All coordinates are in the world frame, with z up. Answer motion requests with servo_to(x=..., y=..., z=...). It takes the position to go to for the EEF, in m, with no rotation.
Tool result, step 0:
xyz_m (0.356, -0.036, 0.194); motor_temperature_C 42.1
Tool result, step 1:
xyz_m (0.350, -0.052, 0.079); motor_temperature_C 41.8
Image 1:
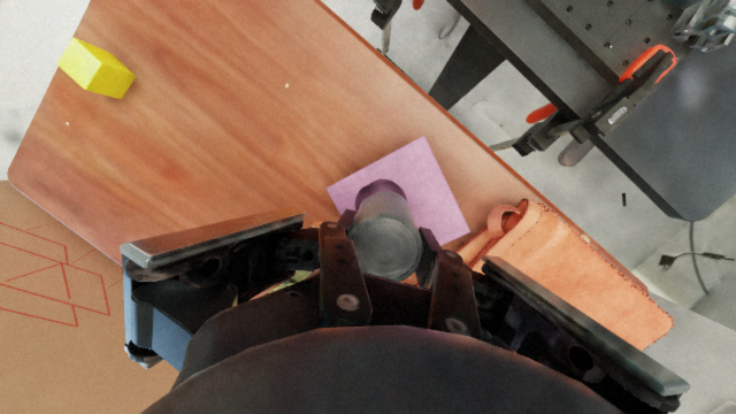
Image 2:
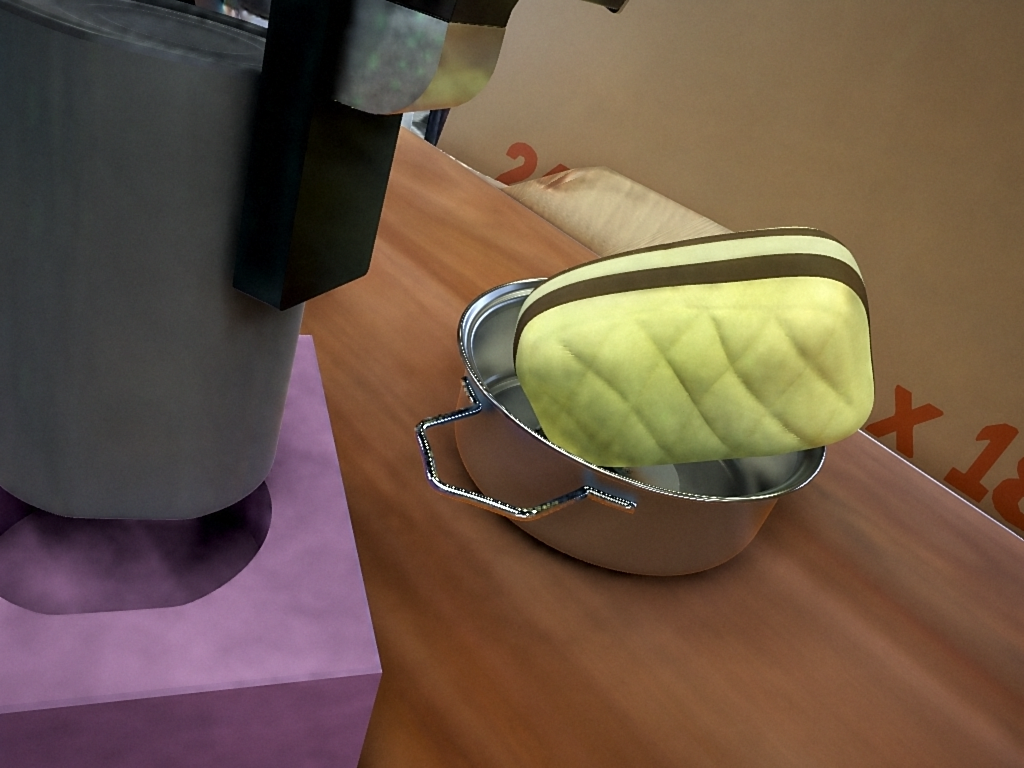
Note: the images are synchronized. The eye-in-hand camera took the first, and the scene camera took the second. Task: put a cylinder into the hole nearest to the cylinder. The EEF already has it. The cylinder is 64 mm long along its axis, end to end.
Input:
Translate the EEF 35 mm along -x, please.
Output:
servo_to(x=0.315, y=-0.052, z=0.079)

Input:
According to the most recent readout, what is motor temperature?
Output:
41.8 C
